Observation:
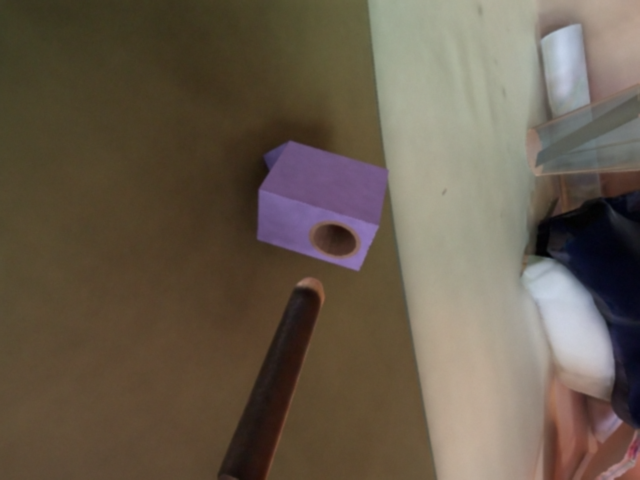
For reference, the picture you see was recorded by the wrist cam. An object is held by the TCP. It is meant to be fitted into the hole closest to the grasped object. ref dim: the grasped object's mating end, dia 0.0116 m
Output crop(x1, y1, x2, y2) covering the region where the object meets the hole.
crop(210, 140, 460, 390)
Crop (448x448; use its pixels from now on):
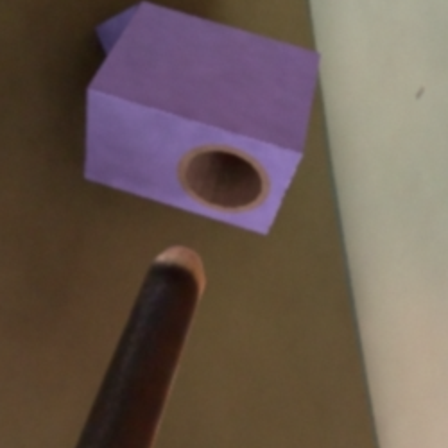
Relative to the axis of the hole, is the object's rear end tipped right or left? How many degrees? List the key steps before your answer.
Leading end at (183, 257)
30 mm back along its center line: (131, 397)
If it were straight, that would be at (135, 399)
The difference has a component of 4.2 px left
At about 5.95 px/mm, that's 4.2 / 5.95 = 0.7 mm
Its rear end leans asin(0.7 / 30) = 1° that way, so its leading end points right
So: 1 degree left
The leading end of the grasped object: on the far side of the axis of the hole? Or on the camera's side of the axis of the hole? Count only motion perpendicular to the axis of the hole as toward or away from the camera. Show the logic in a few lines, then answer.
Leading end at (183, 257), hole at (222, 180)
Gap along the axis ≈ 18.9 mm
Pushed straight in, it lands at (205, 191)
Its miss has a component of 15.8 px away from the camera
Scale that way ≈ 3.01 px/mm
Offset = 15.8 / 3.01 = 5.2 mm
So: far side
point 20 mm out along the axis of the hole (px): (200, 252)
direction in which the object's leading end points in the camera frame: [0.27, -0.69, 0.67]
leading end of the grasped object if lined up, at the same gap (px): (202, 248)
